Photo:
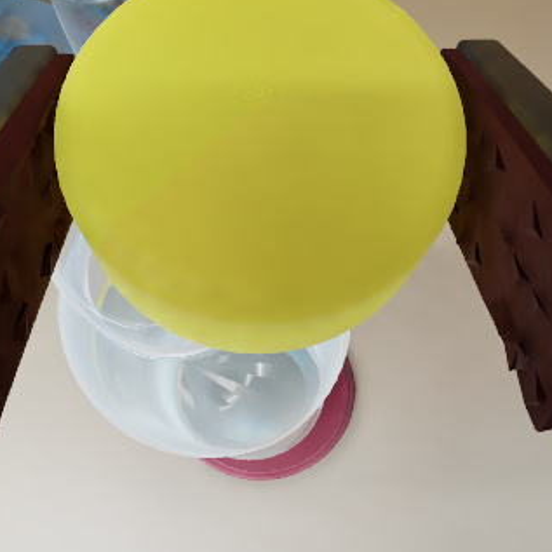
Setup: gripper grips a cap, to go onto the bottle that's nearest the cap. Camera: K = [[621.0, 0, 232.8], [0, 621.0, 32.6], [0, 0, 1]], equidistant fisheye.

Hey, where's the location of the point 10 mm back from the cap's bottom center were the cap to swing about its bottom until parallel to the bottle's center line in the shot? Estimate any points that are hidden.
(252, 136)
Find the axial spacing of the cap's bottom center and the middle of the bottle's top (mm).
26.9
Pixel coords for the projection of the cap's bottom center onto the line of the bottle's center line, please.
(108, 143)
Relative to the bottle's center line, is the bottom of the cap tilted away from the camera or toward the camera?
Away
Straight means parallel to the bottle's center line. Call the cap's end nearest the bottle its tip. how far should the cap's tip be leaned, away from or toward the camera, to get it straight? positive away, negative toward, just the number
-3°
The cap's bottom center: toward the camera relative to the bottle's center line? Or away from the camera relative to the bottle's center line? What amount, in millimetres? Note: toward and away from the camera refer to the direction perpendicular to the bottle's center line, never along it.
11.5 mm toward
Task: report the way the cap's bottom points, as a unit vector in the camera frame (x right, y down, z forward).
[0.01, 0.62, 0.79]
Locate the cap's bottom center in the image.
(258, 179)
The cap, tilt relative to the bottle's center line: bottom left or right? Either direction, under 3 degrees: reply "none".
Left
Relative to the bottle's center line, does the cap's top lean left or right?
Right
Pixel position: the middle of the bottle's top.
(152, 225)
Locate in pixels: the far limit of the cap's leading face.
(202, 46)
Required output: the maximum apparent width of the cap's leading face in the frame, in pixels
348
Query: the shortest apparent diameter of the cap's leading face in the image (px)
314
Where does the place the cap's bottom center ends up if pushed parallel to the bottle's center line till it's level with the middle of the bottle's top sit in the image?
(268, 255)
